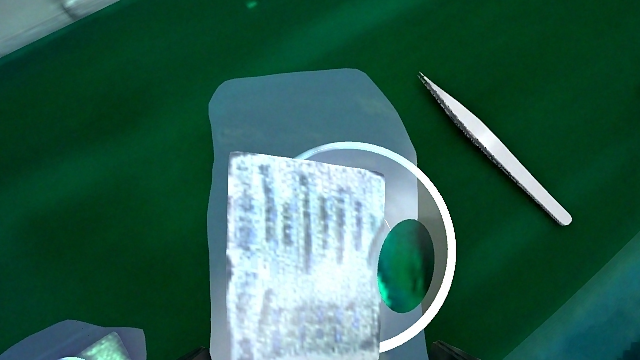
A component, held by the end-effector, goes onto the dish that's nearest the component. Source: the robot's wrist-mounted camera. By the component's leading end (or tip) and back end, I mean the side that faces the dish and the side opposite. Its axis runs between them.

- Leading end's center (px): (318, 225)
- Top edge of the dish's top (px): (348, 140)
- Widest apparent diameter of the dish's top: 217 px
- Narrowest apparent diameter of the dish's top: 208 px
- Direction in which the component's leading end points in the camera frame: [-0.02, 0.23, 0.97]
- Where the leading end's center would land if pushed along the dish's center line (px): (318, 225)

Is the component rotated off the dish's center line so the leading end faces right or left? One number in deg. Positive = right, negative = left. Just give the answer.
-1

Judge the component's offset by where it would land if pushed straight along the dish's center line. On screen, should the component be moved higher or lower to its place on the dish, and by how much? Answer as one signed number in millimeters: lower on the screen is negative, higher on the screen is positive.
-4.7 mm

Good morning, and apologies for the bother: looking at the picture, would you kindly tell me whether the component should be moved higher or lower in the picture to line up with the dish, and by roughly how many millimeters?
Lower, by 4.7 mm

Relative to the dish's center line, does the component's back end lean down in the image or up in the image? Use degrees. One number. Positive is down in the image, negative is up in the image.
+1
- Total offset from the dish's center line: 12.5 mm
